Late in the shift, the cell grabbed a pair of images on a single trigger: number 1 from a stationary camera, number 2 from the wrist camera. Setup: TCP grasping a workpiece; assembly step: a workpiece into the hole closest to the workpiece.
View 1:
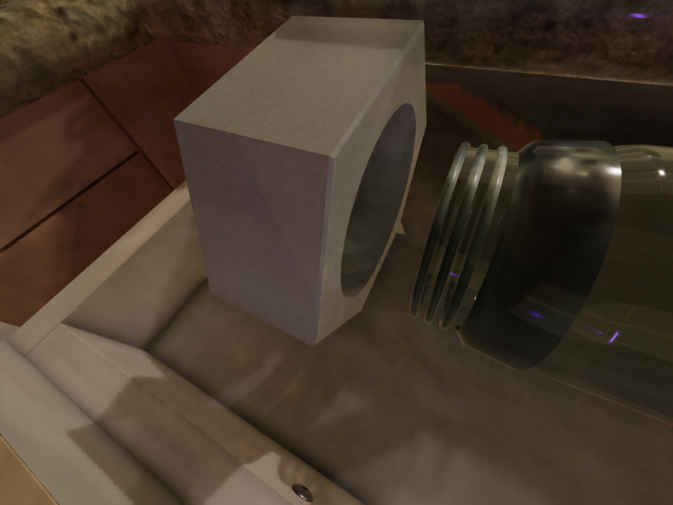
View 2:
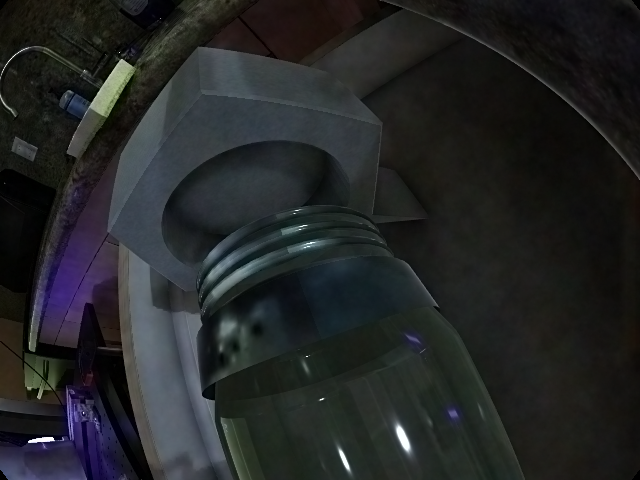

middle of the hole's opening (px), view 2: (260, 223)
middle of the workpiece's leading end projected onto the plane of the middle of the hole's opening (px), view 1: (384, 218)
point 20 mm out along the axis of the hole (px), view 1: (439, 227)
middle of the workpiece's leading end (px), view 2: (292, 273)
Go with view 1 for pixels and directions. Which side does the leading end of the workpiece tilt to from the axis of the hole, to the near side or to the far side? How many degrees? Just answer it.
far side, 3°
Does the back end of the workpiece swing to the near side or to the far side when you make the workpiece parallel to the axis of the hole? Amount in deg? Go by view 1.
far side, 3°
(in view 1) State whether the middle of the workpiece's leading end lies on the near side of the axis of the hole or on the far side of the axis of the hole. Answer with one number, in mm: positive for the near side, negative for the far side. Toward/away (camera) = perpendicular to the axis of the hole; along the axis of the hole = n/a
-6
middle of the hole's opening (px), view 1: (383, 210)
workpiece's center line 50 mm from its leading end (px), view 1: (614, 278)
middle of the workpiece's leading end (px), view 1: (435, 234)
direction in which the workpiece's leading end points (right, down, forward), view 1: [-0.88, -0.28, 0.38]
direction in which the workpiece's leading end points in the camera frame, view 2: [-0.34, -0.77, 0.55]
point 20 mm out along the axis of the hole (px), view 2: (277, 272)
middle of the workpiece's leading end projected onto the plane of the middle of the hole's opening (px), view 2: (274, 226)
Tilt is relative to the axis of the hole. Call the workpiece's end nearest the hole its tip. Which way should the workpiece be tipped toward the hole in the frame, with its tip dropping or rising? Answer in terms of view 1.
rising
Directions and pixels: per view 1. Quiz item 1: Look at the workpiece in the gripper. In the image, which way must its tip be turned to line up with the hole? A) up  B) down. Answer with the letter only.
A
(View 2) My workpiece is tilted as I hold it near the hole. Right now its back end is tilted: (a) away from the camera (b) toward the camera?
b
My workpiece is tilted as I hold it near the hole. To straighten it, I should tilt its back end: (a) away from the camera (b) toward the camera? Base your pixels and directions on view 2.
a
